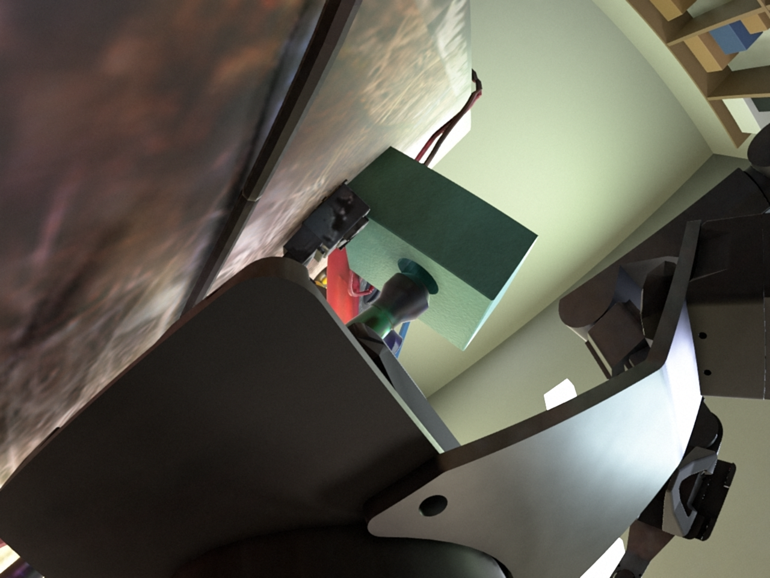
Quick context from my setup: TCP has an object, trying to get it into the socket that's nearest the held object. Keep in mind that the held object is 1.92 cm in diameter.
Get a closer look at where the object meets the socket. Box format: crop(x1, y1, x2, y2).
crop(340, 210, 480, 350)
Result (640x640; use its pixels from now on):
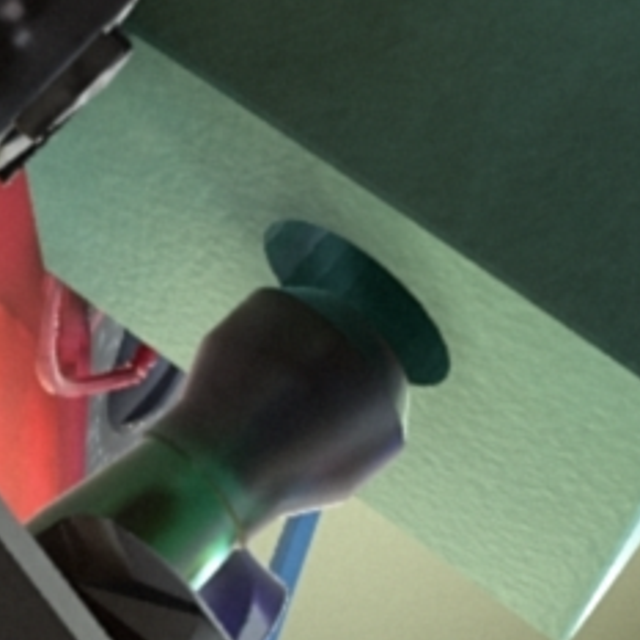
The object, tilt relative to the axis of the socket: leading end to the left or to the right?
Right
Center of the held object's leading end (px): (354,349)
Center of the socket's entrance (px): (355,305)
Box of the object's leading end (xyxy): [291, 277, 419, 419]
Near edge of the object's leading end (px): (377,322)
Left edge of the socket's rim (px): (265,228)
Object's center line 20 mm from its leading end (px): (189,493)
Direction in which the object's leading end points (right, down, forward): [0.73, -0.61, 0.31]
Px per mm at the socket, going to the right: 11.3
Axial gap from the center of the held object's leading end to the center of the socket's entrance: 3.3 mm
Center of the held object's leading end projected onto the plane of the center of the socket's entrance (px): (376,323)
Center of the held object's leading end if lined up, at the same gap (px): (333,331)
